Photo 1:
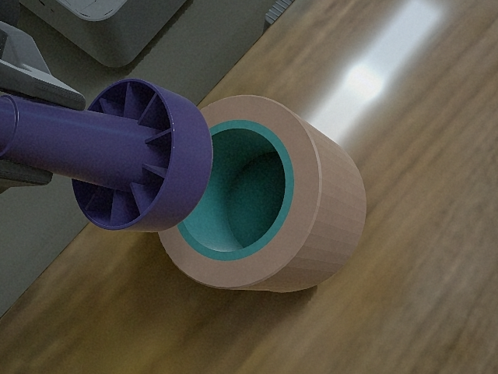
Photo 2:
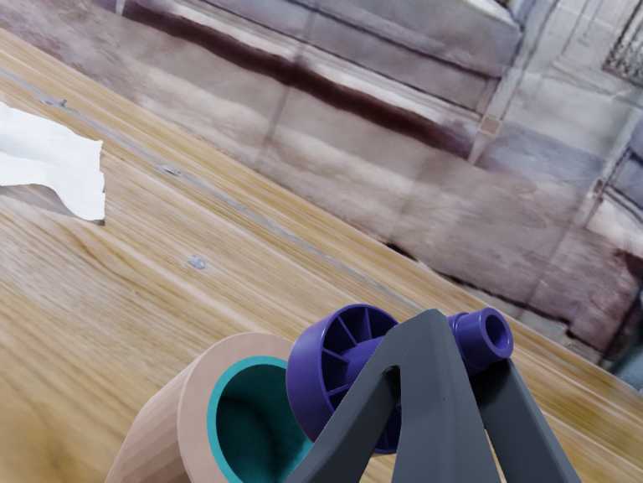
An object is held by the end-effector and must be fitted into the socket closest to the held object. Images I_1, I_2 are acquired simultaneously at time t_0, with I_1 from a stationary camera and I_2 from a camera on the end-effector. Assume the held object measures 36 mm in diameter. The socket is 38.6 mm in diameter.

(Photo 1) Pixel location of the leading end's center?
[164, 163]

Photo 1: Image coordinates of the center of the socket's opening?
[228, 188]

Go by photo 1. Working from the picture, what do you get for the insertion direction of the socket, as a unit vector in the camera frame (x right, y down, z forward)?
[0.49, 0.18, 0.85]

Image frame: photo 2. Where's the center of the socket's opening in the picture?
[275, 426]

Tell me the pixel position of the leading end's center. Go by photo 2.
[337, 389]

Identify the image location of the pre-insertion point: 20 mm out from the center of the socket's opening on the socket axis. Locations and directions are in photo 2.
[313, 404]

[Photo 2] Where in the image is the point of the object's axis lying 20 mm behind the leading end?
[391, 369]

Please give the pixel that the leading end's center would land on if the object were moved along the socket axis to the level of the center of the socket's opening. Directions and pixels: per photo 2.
[273, 425]

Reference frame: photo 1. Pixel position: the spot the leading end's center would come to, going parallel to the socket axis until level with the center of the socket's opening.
[229, 186]

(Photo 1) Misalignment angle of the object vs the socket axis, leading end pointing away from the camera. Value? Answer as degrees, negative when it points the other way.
-5

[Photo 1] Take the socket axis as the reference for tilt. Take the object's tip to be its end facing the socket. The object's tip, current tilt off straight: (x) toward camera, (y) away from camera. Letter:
x

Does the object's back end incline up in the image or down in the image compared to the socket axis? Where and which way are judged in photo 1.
down

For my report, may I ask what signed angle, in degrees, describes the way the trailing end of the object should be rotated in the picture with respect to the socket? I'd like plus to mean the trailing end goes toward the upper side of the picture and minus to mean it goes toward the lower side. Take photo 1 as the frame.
+5°

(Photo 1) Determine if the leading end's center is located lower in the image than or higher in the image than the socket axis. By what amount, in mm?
0.7 mm higher

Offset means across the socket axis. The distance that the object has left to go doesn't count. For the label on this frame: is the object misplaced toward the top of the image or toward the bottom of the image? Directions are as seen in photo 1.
Top
